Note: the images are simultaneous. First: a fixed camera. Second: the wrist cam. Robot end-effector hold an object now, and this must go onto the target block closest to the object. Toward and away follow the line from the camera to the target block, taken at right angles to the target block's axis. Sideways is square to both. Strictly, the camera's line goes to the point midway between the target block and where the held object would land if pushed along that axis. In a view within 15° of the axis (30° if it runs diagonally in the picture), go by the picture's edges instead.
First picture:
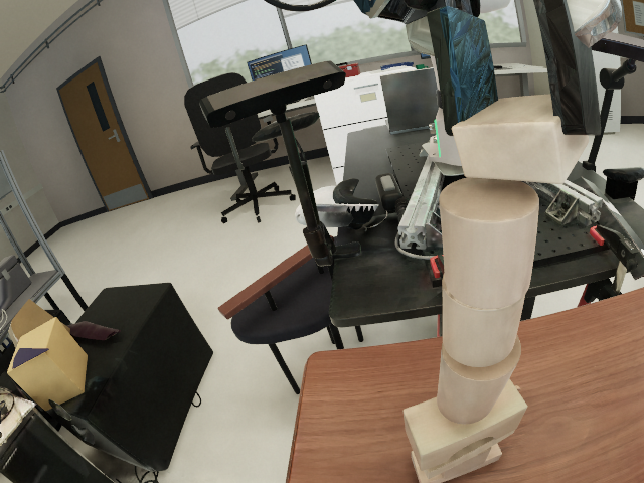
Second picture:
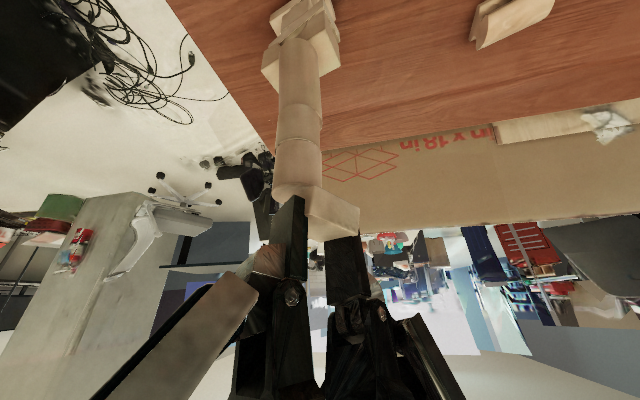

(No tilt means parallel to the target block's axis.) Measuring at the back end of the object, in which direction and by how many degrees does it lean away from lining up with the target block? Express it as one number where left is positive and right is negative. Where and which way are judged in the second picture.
+10°
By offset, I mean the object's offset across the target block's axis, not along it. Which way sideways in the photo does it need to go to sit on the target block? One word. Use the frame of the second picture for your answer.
left
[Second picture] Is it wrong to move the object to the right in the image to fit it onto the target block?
Yes
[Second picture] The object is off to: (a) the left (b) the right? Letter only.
b
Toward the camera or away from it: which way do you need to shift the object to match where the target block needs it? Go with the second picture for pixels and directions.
Away
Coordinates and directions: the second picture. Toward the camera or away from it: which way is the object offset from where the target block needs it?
Toward
